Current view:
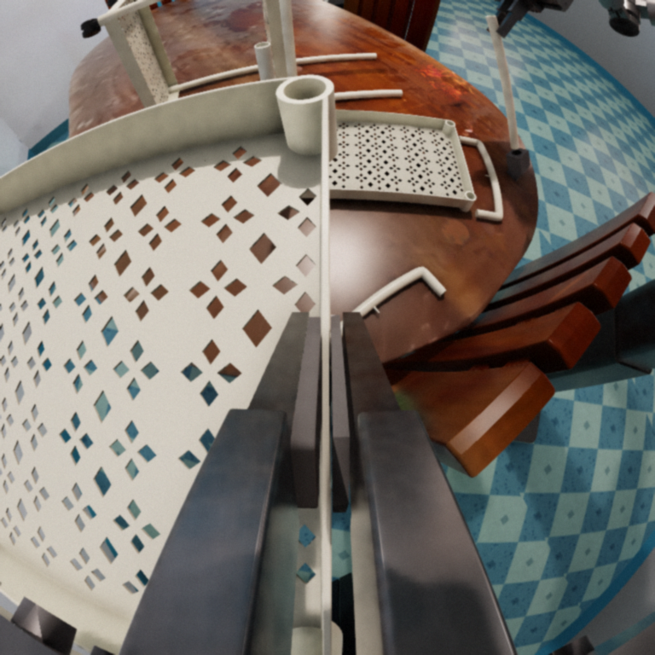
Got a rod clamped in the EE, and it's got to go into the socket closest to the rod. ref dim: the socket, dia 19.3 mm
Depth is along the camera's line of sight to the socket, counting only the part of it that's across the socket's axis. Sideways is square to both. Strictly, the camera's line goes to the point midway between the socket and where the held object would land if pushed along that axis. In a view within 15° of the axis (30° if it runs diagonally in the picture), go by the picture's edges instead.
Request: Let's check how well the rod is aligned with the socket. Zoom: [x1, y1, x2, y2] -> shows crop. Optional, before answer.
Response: [480, 90, 580, 190]
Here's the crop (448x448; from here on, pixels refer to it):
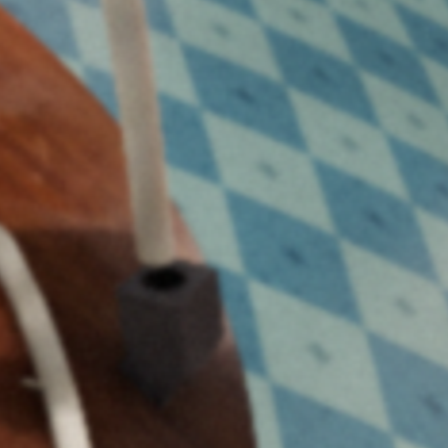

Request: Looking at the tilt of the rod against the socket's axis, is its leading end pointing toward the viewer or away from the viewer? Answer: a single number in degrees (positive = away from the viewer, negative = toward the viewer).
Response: 4

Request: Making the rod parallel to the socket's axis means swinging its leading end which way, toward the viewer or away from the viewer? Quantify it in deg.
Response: Toward, 4°

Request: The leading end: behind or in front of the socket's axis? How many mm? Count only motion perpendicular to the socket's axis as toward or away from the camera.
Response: Can't tell exactly from this view: somewhere between 3 mm in front and 11 mm behind. A closer look or another angle would help.

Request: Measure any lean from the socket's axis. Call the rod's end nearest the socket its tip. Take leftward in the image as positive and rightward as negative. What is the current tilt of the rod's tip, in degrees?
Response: 4°
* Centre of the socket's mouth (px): [164, 279]
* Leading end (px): [156, 255]
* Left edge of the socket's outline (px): [141, 280]
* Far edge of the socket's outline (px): [162, 268]
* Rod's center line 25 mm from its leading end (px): [150, 204]
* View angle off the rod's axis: 58°
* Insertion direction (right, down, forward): [0.46, 0.53, 0.71]
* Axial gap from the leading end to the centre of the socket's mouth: 10 mm
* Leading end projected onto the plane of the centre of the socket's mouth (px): [159, 276]
